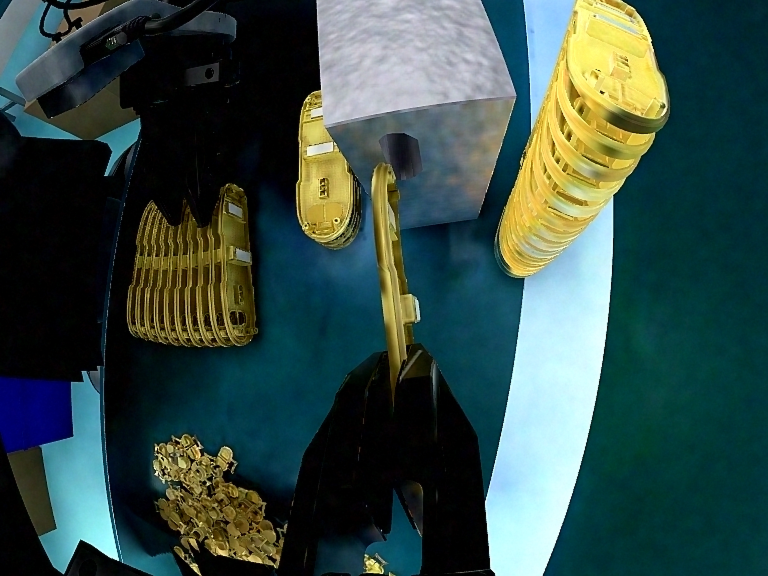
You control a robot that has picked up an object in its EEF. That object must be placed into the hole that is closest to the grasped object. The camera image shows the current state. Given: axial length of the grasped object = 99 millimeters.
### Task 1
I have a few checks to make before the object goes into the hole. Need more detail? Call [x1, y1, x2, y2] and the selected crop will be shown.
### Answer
[280, 70, 570, 360]
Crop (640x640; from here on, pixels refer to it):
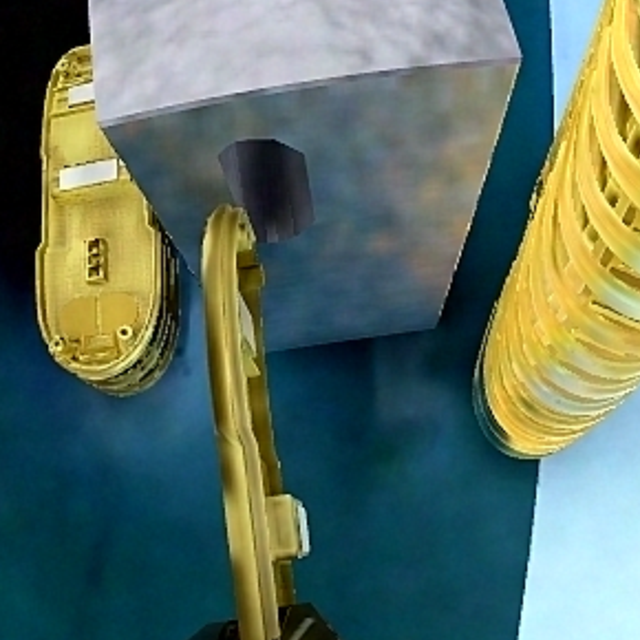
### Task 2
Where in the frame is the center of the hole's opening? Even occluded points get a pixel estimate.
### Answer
[272, 196]
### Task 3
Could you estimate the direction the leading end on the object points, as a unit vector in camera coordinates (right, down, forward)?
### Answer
[-0.11, -0.99, 0.09]
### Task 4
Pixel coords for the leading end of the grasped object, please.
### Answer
[230, 218]
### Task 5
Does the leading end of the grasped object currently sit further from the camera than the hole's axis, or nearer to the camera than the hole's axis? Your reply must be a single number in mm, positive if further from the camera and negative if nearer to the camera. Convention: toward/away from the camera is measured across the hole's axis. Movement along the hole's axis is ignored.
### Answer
1.7
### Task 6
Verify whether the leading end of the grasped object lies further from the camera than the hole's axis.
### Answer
Yes
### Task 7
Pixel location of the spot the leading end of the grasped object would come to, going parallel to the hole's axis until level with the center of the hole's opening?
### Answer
[229, 207]
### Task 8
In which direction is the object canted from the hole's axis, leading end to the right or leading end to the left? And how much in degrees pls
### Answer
0°
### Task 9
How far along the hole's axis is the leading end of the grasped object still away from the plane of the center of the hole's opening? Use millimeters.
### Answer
1.9 mm
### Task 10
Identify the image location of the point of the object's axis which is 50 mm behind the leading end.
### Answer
[272, 557]
